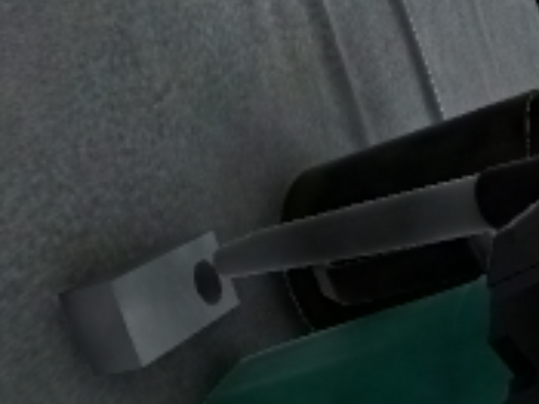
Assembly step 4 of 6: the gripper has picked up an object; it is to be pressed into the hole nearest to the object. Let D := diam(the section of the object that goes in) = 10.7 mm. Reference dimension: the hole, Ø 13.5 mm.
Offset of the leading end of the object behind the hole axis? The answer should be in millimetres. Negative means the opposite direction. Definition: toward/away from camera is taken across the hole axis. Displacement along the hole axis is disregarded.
-4.2
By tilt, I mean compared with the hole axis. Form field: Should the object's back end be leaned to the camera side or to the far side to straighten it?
The back end should be leaned 21° to the far side.
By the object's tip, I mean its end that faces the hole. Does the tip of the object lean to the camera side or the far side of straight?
It leans to the far side, by 21°.
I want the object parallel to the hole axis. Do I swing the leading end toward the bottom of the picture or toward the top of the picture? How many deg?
0°
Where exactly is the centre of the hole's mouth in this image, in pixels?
(207, 282)
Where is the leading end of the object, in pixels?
(223, 262)
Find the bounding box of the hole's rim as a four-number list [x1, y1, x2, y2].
[193, 260, 221, 304]
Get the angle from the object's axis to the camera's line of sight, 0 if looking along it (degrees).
35°
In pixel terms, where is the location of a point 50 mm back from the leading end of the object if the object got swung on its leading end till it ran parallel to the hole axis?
(371, 222)
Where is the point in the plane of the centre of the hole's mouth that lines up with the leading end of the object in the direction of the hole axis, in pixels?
(195, 269)
